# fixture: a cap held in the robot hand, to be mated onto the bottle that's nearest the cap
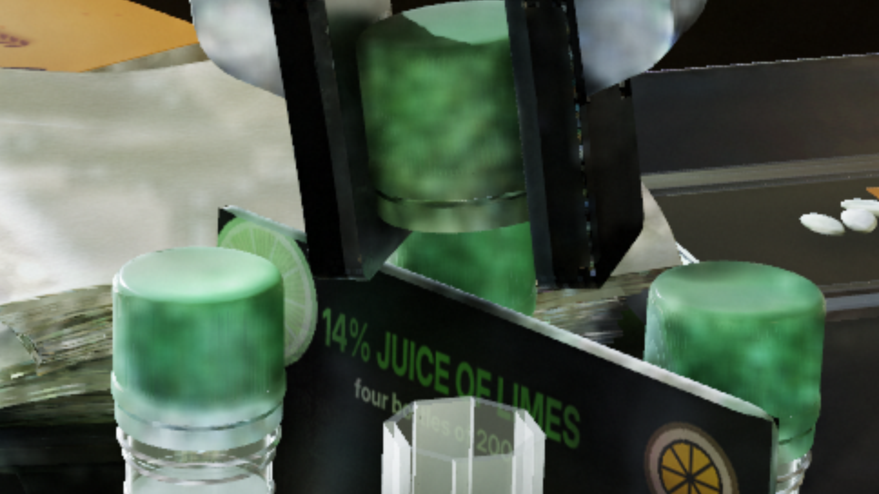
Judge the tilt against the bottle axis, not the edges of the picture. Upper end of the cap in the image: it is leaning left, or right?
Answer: left

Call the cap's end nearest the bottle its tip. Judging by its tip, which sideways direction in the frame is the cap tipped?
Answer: Right

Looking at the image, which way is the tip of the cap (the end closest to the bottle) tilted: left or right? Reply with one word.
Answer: right
